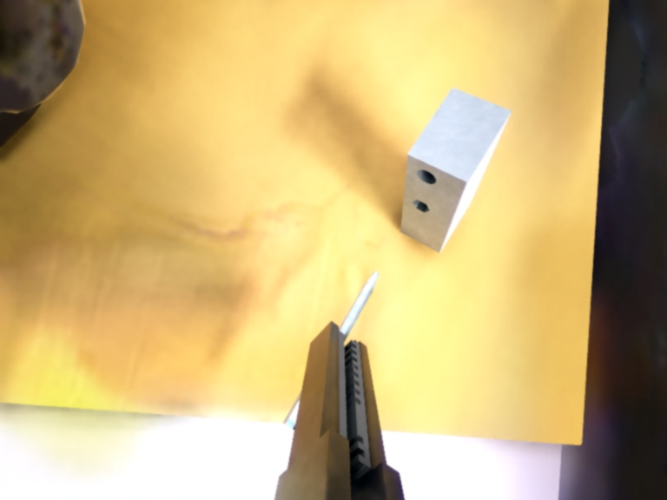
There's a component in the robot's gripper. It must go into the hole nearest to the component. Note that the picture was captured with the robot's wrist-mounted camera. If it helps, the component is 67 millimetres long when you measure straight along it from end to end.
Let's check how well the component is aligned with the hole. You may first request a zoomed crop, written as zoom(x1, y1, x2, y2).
zoom(280, 140, 490, 350)
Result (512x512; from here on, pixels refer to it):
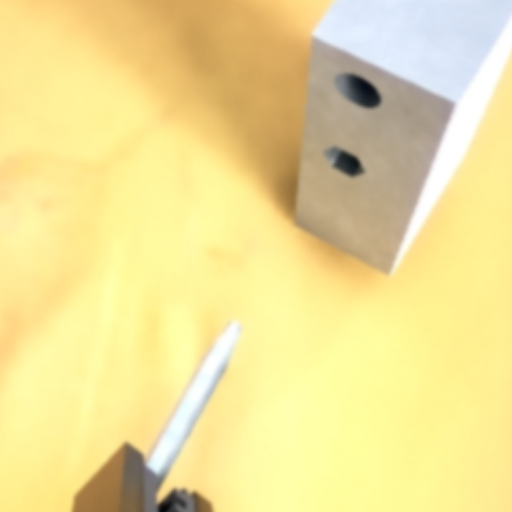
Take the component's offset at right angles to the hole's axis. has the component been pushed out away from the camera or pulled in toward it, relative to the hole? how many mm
pushed out away from the camera, 7 mm
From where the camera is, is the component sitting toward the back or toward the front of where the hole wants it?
back
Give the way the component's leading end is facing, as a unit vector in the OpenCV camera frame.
[0.49, -0.77, 0.41]
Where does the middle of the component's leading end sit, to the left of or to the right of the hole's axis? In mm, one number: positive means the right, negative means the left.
-1
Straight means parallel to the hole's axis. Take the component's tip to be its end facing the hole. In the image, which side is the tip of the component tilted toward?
Left
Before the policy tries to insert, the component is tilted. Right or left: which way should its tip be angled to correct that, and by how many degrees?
Right, 3 degrees
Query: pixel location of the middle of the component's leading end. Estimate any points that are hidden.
(235, 324)
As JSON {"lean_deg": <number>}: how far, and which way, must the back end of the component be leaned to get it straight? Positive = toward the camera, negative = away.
{"lean_deg": -11}
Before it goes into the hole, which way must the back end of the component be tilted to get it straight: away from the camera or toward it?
The back end must be tilted 11° away from the camera.
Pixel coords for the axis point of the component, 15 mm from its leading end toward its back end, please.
(194, 397)
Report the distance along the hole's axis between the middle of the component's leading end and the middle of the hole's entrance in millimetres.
33 mm
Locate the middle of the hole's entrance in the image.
(344, 161)
